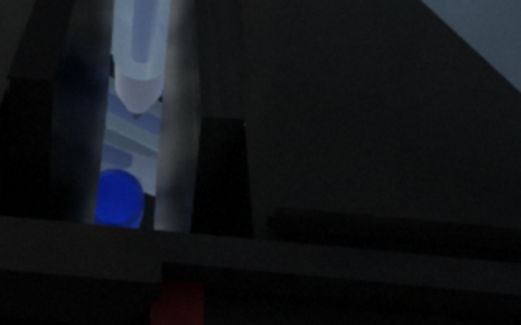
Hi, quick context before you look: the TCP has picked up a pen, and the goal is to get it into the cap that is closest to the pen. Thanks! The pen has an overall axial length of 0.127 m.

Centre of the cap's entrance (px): [113, 198]
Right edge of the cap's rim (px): [139, 198]
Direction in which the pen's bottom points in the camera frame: [-0.01, 0.42, 0.91]

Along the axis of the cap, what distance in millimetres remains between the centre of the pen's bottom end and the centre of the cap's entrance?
Hard to tell from nearly end-on: about 2 to 30 mm. A look from the side would settle it.
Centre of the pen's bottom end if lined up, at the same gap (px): [119, 167]
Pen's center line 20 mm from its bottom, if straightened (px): [143, 79]
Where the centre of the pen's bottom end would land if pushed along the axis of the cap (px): [129, 152]

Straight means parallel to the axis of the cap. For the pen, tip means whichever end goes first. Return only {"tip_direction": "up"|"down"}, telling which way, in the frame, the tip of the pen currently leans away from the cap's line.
{"tip_direction": "down"}

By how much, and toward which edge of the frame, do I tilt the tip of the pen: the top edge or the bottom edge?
5° toward the top edge

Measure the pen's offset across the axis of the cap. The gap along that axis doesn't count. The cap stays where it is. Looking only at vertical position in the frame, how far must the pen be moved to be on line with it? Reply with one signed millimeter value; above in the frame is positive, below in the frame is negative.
-7.2 mm

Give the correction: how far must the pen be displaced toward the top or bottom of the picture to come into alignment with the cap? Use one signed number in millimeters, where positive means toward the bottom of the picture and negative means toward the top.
+7.2 mm

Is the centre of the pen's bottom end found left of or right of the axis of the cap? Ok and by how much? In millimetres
2.4 mm right
